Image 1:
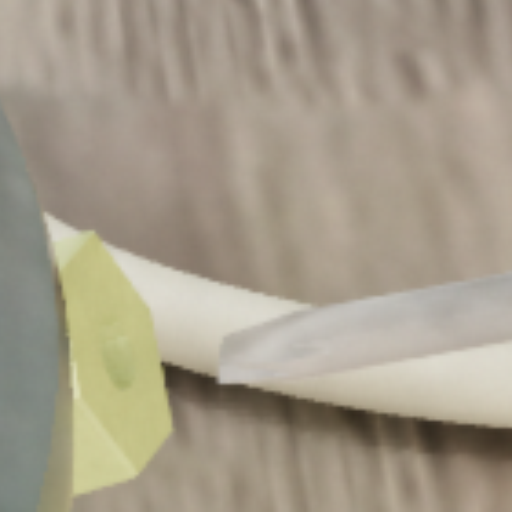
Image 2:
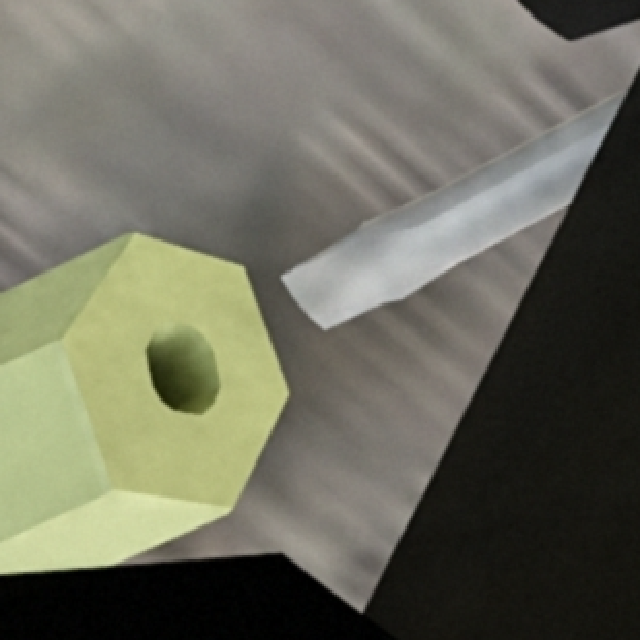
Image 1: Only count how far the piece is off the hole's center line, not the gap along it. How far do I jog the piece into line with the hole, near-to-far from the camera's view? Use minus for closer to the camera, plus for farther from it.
-1.5 mm
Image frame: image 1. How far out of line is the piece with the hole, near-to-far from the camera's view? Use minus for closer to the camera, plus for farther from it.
+1.5 mm
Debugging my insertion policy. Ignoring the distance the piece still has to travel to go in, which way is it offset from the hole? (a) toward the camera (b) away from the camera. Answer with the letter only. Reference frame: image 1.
b
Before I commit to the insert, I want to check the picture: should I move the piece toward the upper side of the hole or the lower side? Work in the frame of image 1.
Move it toward the upper side in the picture.
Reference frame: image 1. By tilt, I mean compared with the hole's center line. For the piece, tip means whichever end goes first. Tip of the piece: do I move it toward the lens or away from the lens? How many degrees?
Away from the lens, 5°
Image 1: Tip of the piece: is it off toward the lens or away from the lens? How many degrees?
Toward the lens, 5°
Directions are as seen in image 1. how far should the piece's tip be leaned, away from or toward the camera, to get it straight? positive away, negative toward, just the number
+5°
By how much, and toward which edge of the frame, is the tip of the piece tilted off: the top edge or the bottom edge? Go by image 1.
6° toward the top edge
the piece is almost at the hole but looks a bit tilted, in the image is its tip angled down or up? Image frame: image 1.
its tip is angled up.
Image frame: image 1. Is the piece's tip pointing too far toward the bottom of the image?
No
